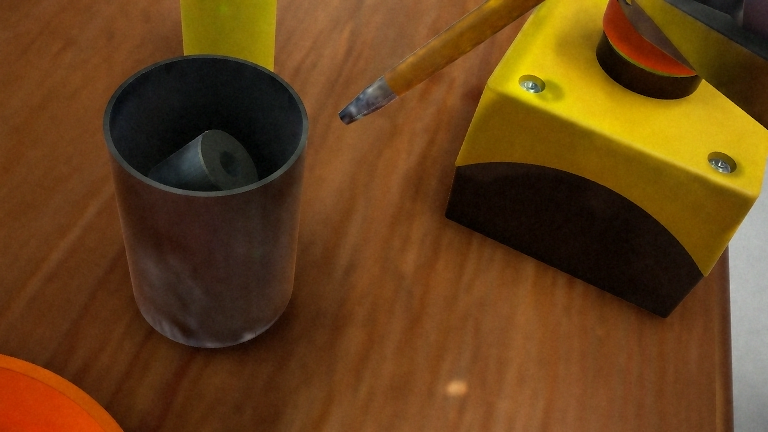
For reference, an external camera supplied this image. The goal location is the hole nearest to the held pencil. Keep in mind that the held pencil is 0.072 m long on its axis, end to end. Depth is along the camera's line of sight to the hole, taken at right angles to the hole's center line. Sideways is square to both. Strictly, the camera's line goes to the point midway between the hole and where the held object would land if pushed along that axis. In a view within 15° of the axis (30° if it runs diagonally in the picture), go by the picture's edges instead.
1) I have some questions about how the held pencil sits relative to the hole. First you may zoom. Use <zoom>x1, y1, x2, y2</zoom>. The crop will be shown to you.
<zoom>200, 0, 520, 320</zoom>
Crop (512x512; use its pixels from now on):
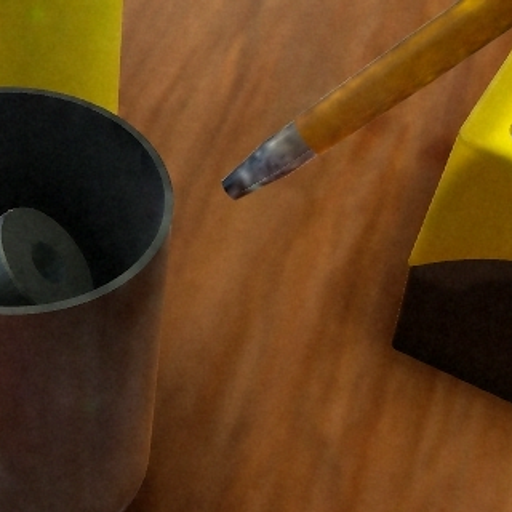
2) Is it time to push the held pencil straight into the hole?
No. Swing the held pencil's back end 2 deg toward the bottom of the picture and 5 deg toward the viewer, pivoting on its leading end. Move the held pencil 0.49 cm toward the top of the picture and 0.40 cm away from the viewer. Then slide it straight in.
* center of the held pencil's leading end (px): x=229, y=190
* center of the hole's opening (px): x=49, y=262
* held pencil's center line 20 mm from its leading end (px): x=353, y=104
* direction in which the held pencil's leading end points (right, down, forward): [-0.80, 0.49, 0.35]
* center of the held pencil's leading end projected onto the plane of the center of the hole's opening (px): x=55, y=300
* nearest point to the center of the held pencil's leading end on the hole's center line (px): x=219, y=151
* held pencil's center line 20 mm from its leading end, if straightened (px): x=353, y=112
